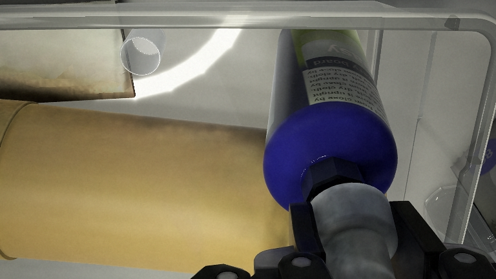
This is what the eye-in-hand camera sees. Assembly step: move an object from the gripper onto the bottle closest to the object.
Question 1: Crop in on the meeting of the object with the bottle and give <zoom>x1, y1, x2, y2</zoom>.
<zoom>250, 89, 440, 279</zoom>
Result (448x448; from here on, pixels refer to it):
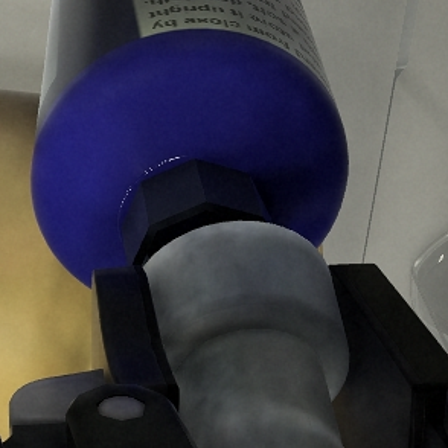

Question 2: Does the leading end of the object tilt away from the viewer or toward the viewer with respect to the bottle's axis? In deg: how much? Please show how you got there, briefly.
Leading end at (230, 295)
20 mm back along its center line: (257, 405)
If it were straight, that would be at (256, 393)
The difference has a component of 12.2 px away from the viewer
At about 5.95 px/mm, that's 12.2 / 5.95 = 2.1 mm
Its rear end leans asin(2.1 / 20) = 6° that way, so its leading end points toward the viewer
Answer: 6° toward
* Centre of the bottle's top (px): (207, 267)
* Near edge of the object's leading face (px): (210, 222)
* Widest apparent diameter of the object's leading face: 202 px
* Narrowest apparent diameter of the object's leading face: 143 px
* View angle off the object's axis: 45°
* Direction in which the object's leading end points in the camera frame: [-0.02, -0.57, 0.82]
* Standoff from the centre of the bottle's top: 7.3 mm
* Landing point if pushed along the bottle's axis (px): (221, 264)
